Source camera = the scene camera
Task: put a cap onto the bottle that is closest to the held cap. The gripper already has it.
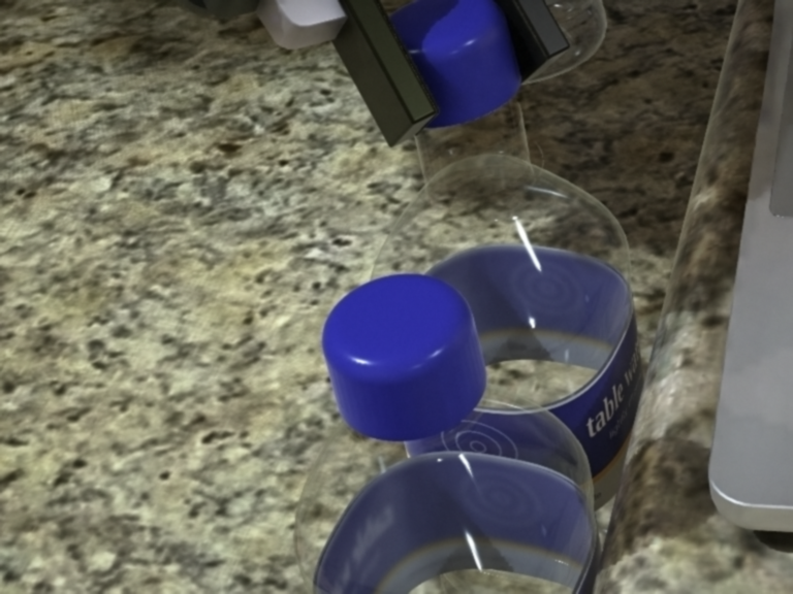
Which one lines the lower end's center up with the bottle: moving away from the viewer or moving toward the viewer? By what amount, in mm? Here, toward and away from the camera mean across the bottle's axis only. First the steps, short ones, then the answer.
Lower end at (455, 93), bottle at (467, 119)
Gap along the axis ≈ 5.0 mm
Pushed straight on, it lands at (458, 111)
Its miss has a component of 9.3 px away from the viewer
Scale that way ≈ 2.47 px/mm
Offset = 9.3 / 2.47 = 3.8 mm
Answer: toward, 3.8 mm
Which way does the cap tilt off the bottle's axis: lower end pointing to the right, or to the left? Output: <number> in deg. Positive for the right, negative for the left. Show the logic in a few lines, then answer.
Lower end at (455, 93)
20 mm back along its center line: (434, 16)
If it were straight, that would be at (440, 20)
The difference has a component of 4.7 px to the left
At about 4.47 px/mm, that's 4.7 / 4.47 = 1.1 mm
Its upper end leans asin(1.1 / 20) = 3° that way, so its lower end points to the right
Answer: 3
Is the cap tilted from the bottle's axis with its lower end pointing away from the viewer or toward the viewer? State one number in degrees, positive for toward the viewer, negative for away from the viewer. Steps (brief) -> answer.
If it were straight, the cap would be seen about 56° from end-on
It's seen about 63° from end-on
Its upper end leans 63 - 56 = 7° away from the viewer, so its lower end points toward the viewer
Answer: 7
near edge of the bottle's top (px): (473, 151)
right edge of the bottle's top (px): (521, 108)
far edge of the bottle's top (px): (461, 88)
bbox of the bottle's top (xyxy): [413, 87, 521, 152]
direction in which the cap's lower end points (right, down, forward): [0.24, 0.81, 0.54]
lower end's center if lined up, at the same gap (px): (463, 101)
